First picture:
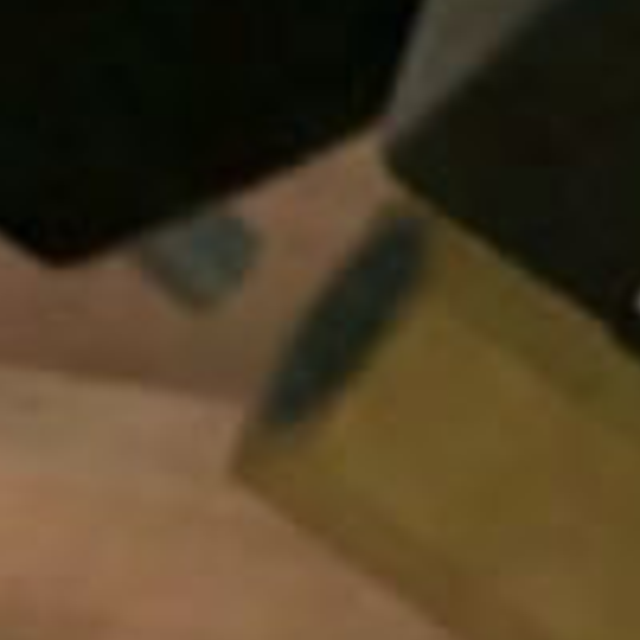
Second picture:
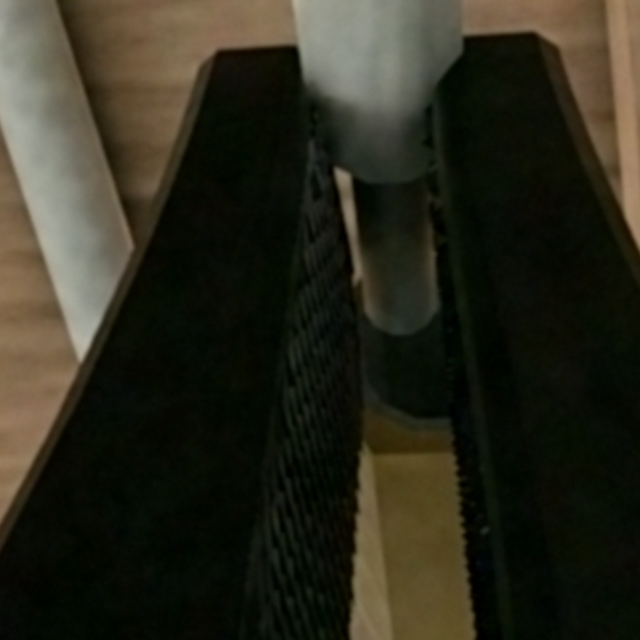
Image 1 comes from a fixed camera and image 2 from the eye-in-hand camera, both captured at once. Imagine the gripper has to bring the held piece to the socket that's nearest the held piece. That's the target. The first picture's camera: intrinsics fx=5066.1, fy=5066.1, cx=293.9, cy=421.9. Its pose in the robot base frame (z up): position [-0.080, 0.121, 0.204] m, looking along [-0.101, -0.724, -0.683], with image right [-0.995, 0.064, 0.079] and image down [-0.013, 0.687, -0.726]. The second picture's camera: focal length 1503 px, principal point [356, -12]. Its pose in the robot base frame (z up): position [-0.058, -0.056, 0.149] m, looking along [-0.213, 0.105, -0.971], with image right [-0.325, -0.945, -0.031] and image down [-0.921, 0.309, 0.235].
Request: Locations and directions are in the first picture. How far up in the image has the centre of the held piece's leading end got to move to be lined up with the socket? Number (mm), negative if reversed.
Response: 1.4
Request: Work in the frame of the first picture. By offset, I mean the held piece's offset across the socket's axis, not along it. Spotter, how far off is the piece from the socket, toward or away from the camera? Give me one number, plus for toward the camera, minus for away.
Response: +1.5 mm
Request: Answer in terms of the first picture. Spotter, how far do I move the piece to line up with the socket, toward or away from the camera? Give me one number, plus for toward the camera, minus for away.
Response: -1.5 mm
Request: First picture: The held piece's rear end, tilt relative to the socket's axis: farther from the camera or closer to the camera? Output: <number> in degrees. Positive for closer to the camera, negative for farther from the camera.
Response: 3.6
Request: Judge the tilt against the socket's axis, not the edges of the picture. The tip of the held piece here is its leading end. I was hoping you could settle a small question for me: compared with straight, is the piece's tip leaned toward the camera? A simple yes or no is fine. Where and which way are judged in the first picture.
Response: No
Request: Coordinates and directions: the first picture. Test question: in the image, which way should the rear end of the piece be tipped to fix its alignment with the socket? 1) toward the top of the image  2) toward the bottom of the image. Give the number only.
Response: 2
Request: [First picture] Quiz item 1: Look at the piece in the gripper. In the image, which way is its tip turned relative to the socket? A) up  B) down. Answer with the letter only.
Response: B
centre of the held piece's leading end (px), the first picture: [226, 276]
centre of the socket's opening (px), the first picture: [345, 322]
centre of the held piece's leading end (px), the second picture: [400, 303]
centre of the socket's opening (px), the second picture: [434, 351]
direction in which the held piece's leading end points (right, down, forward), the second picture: [0.06, 0.61, 0.79]
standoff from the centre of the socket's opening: 6.0 mm
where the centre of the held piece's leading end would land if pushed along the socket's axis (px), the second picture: [404, 351]
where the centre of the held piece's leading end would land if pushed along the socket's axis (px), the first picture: [334, 354]
